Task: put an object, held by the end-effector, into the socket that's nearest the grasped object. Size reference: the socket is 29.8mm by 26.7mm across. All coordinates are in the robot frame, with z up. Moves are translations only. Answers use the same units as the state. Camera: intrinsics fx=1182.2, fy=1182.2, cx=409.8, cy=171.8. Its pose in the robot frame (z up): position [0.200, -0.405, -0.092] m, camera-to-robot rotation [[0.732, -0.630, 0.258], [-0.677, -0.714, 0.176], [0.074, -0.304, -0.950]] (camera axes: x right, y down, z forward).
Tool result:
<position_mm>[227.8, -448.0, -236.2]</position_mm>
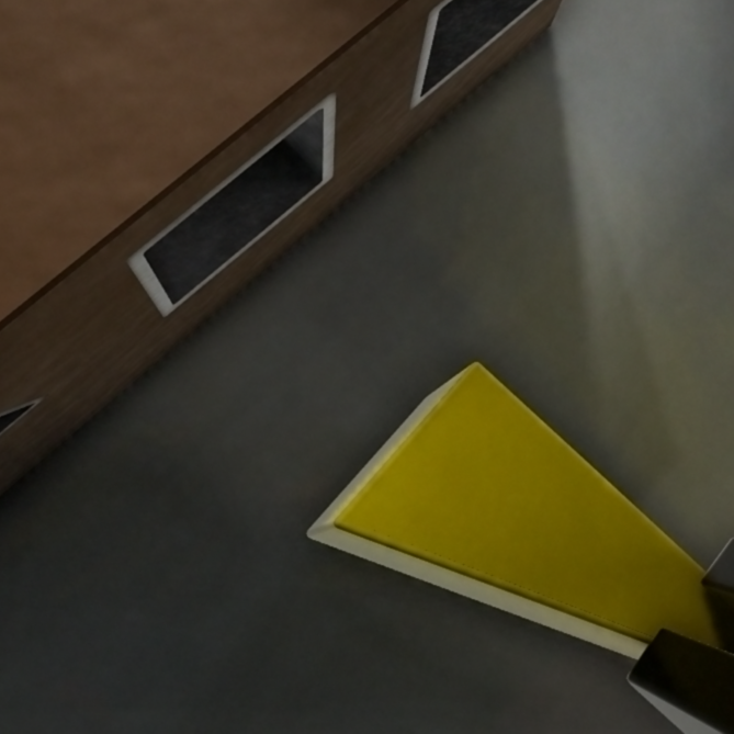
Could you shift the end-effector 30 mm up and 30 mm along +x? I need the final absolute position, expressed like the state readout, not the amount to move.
[257.8, -448.0, -206.2]
